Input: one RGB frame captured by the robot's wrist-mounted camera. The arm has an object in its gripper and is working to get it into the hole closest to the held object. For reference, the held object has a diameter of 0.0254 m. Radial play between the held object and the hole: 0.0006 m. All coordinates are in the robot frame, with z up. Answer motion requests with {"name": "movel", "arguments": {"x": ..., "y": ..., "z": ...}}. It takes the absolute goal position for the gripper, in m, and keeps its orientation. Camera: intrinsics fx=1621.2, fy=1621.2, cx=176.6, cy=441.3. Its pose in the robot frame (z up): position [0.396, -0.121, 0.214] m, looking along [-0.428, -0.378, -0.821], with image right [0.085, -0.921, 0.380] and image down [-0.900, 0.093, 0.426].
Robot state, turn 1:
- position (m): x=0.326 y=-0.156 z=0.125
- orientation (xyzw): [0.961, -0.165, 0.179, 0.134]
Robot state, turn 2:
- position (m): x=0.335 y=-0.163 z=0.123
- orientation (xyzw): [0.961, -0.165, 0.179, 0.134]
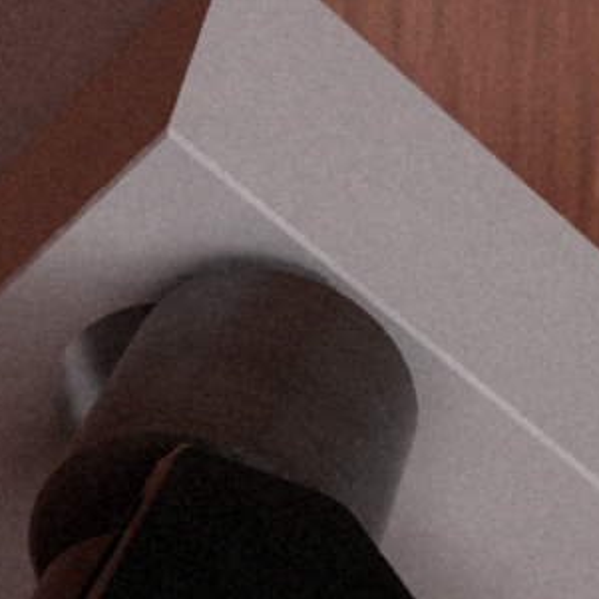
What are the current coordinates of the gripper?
x=0.335 y=-0.163 z=0.123
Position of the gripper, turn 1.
x=0.326 y=-0.156 z=0.125
